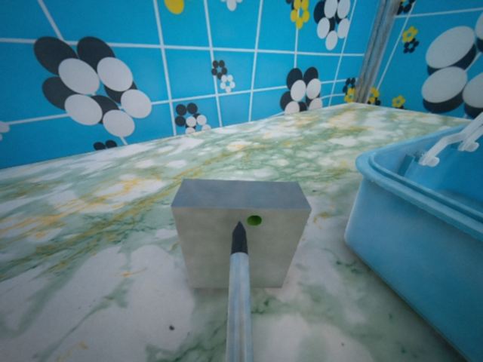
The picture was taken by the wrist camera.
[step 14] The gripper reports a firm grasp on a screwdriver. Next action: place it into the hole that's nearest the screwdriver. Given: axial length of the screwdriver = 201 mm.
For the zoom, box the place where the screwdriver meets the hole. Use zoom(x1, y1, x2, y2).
zoom(200, 150, 320, 270)
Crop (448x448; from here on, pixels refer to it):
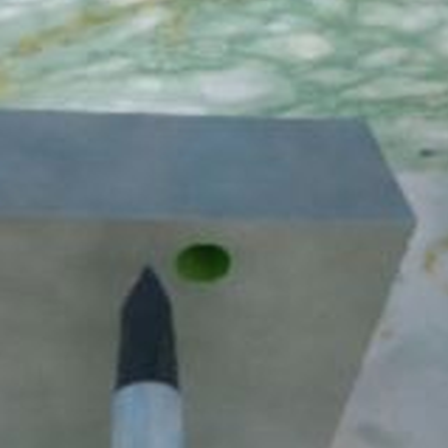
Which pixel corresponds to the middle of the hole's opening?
(203, 263)
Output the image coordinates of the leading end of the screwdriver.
(147, 268)
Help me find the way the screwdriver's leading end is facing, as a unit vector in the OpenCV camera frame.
[-0.01, -0.58, 0.82]
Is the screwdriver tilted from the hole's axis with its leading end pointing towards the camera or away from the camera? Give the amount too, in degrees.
1 degree towards
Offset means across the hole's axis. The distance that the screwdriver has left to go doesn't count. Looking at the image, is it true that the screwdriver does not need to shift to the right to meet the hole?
No
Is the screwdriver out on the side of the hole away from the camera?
No
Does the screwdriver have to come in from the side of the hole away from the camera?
No
